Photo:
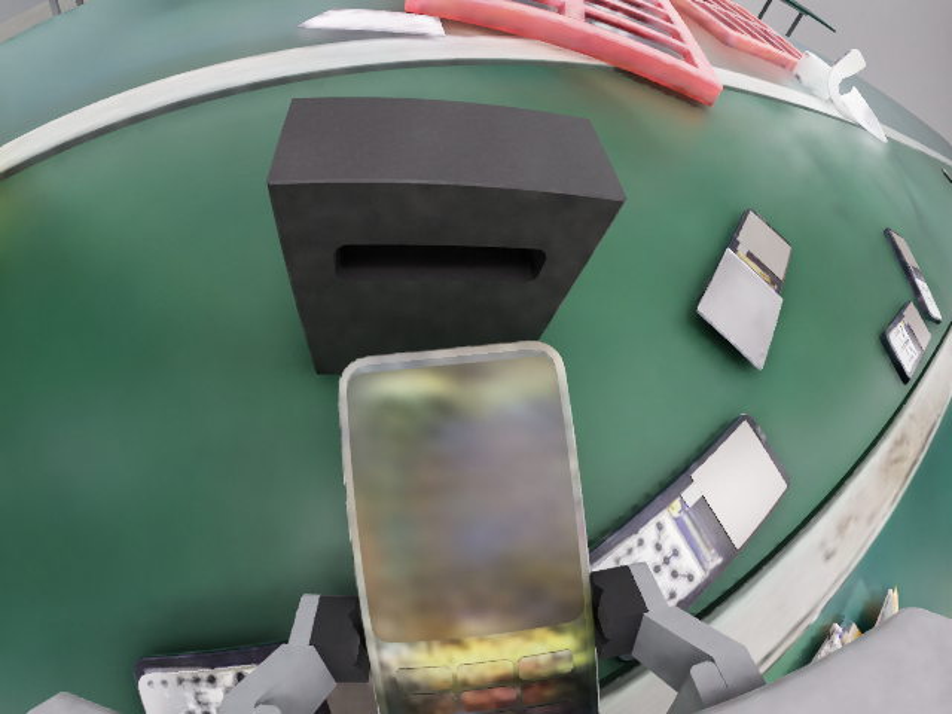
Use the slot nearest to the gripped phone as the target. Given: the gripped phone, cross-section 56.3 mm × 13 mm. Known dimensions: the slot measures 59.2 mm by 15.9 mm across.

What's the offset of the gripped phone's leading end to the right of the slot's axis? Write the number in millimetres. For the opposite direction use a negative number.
0
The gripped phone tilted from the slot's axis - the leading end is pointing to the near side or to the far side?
near side
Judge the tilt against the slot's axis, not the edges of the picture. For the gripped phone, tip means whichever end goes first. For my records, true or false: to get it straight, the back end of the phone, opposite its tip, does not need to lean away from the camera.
True
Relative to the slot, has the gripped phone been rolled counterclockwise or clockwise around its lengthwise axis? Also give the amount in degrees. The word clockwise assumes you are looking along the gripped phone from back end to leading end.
10 degrees counterclockwise
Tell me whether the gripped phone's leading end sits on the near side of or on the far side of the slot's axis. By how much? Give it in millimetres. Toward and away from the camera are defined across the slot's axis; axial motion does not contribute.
3 mm to the far side
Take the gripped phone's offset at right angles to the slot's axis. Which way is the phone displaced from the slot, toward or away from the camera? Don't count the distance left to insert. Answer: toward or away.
away
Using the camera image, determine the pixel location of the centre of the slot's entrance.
(441,263)
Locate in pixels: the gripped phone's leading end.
(448,351)
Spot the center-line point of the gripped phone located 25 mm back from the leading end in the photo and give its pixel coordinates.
(458,450)
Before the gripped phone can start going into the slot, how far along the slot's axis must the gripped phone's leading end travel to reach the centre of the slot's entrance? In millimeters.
26 mm
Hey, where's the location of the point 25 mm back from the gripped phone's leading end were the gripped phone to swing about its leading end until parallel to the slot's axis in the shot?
(458,447)
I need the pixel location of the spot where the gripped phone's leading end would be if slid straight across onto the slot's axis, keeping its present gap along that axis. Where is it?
(449,346)
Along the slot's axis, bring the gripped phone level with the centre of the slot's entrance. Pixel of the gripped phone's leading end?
(441,269)
